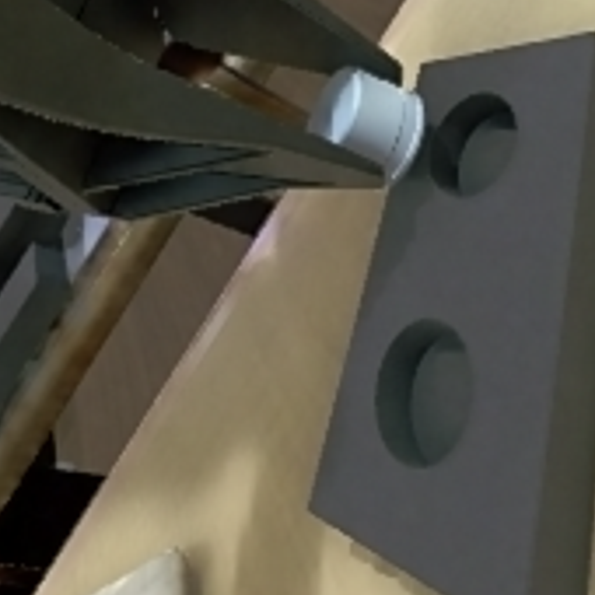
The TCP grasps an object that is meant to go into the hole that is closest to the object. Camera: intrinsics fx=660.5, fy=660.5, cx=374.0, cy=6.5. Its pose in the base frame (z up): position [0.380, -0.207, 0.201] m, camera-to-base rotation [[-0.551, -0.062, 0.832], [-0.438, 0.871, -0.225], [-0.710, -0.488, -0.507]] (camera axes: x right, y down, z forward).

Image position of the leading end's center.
(393, 139)

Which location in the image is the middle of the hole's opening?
(471, 143)

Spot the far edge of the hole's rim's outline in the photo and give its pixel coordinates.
(438, 125)

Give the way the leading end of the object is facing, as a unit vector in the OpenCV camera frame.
[0.82, 0.42, 0.37]

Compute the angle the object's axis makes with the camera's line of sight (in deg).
62

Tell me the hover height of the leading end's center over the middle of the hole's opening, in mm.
11

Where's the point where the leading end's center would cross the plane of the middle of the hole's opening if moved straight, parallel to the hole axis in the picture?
(417, 152)

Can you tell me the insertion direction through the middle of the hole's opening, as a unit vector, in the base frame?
[0.00, 0.00, -1.00]

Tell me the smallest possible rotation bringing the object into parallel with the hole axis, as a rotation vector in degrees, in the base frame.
[4, -10, 0]

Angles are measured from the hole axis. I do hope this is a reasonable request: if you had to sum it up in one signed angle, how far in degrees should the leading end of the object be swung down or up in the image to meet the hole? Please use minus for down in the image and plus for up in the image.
-5°

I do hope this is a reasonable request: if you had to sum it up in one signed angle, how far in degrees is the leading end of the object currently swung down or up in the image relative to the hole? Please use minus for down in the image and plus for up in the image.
+5°

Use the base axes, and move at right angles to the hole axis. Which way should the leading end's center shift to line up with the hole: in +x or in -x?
-x

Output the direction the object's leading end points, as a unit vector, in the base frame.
[-0.17, -0.08, -0.98]

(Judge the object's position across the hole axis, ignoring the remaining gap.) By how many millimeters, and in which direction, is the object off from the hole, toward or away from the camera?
19 mm away from the camera

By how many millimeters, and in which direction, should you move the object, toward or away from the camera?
19 mm toward the camera

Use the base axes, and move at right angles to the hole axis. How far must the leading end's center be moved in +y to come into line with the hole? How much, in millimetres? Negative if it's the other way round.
-9

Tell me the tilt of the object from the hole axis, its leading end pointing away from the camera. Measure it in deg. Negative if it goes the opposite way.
-9

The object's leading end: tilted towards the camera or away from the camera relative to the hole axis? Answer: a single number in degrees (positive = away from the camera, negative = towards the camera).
-9
